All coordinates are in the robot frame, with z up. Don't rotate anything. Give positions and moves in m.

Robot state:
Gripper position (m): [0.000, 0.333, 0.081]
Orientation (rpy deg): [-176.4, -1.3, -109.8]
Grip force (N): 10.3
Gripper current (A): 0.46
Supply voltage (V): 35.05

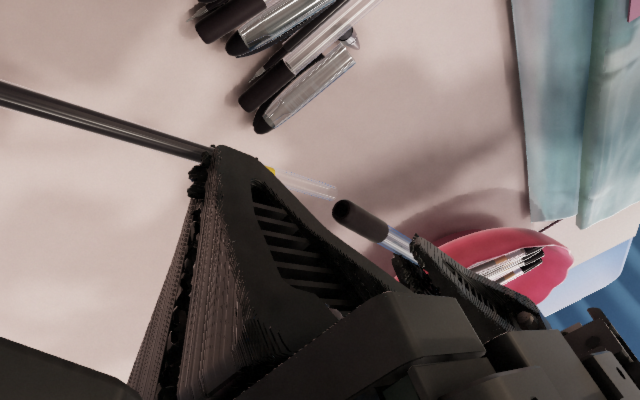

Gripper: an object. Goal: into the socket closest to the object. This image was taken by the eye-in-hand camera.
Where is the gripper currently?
[0.000, 0.333, 0.081]
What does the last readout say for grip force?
10.3 N
